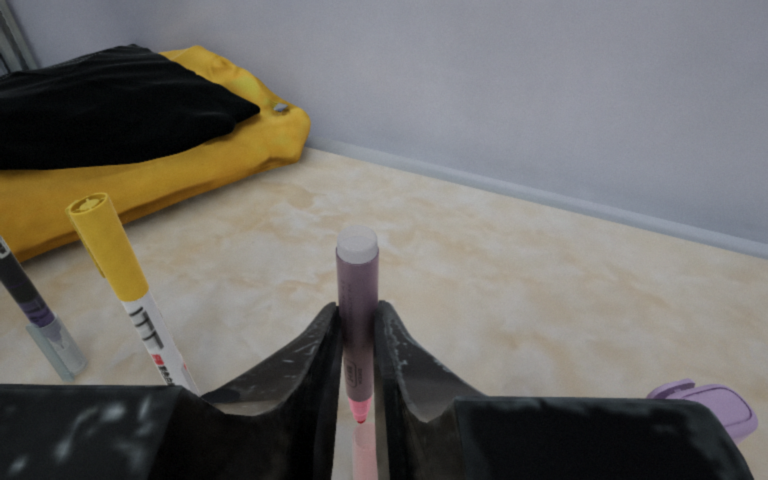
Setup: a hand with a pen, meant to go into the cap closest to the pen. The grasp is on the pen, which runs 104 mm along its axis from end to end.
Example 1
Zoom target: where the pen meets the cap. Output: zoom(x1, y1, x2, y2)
zoom(320, 360, 420, 460)
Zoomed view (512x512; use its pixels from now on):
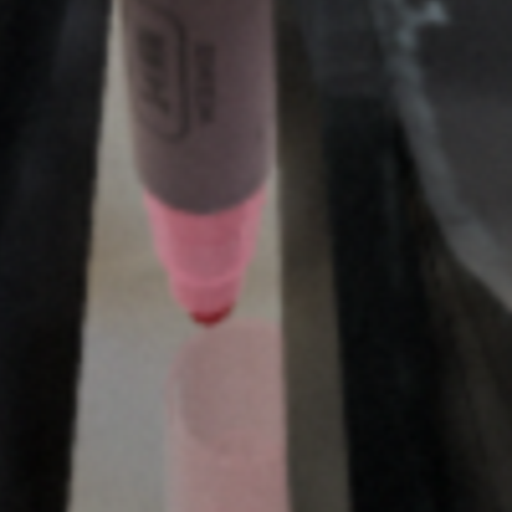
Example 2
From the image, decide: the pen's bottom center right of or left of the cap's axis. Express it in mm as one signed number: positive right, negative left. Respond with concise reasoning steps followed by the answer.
Bottom at (206, 313), cap at (241, 388)
Gap along the axis ≈ 1.7 mm
Pushed straight in, it lands at (207, 323)
Its miss has a component of 34.4 px left
Scale that way ≈ 12.06 px/mm
Offset = 34.4 / 12.06 = 2.9 mm
=> -2.9
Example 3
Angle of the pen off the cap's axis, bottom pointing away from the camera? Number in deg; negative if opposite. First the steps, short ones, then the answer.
If it were straight, the pen would be seen about 27° from end-on
It's seen about 26° from end-on
Its back end leans 27 - 26 = 1° towards the camera, so its bottom points away from the camera
=> 1
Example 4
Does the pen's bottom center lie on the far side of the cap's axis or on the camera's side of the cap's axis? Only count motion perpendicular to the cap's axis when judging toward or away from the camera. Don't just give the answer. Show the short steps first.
Bottom at (206, 313), cap at (241, 388)
Gap along the axis ≈ 1.7 mm
Pushed straight in, it lands at (207, 323)
Its miss has a component of 66.1 px away from the camera
Scale that way ≈ 11.82 px/mm
Offset = 66.1 / 11.82 = 5.6 mm
=> Far side
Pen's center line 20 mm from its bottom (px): (204, 191)
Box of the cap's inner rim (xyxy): [175, 325, 307, 456]
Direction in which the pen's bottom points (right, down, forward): [-0.03, 0.75, 0.66]
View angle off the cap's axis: 25 degrees
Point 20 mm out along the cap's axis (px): (242, 267)
